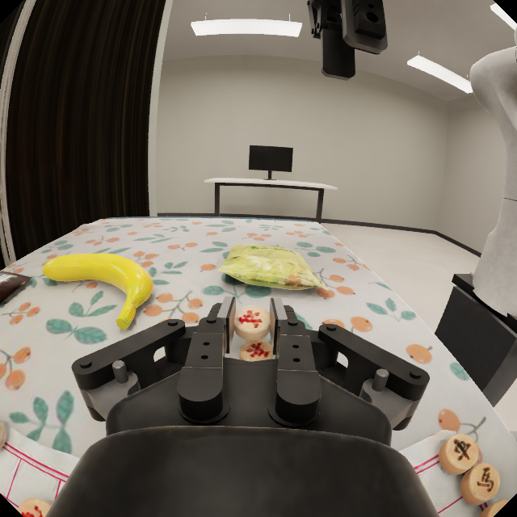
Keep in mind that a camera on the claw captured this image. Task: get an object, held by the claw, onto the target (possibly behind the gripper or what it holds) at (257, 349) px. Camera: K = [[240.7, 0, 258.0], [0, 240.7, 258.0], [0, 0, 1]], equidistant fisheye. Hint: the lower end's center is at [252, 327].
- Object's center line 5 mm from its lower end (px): [252, 322]
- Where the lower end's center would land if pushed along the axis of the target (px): [251, 345]
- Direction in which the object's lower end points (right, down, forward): [-0.03, 0.85, 0.52]
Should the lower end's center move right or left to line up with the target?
Right
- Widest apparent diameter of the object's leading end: 37 px
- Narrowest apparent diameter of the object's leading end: 27 px
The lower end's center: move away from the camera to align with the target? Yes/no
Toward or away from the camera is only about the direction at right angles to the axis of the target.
No
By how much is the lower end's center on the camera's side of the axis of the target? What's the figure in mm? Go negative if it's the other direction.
-4.9
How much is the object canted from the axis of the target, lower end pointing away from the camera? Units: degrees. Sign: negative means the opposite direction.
10
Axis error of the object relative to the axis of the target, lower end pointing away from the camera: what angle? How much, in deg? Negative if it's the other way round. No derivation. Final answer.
10
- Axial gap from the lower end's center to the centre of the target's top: 15.9 mm
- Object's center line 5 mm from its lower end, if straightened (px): [252, 321]
